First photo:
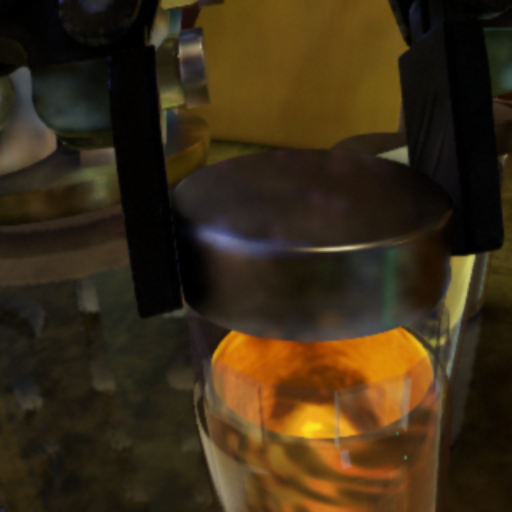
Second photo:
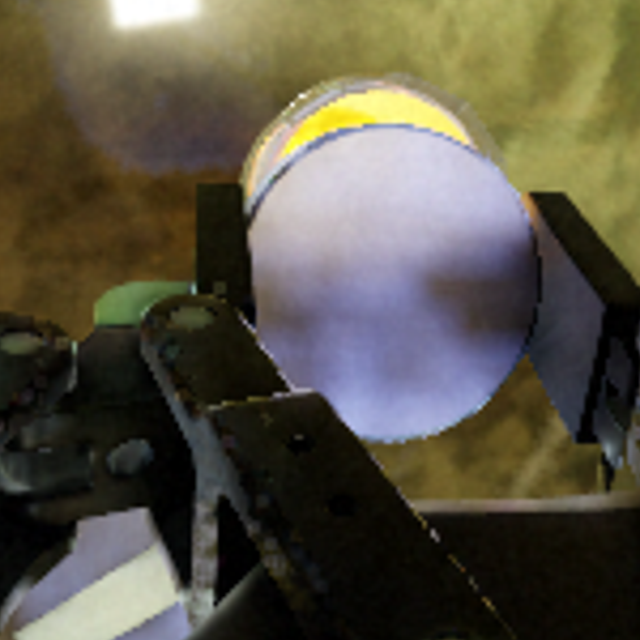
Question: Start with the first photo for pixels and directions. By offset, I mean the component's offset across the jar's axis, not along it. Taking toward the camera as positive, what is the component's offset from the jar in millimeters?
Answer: -11 mm
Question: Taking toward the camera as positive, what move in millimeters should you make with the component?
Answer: 11 mm
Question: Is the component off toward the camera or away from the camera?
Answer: away from the camera
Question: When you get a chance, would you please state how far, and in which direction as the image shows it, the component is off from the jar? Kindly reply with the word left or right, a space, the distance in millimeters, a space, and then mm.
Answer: left 1 mm
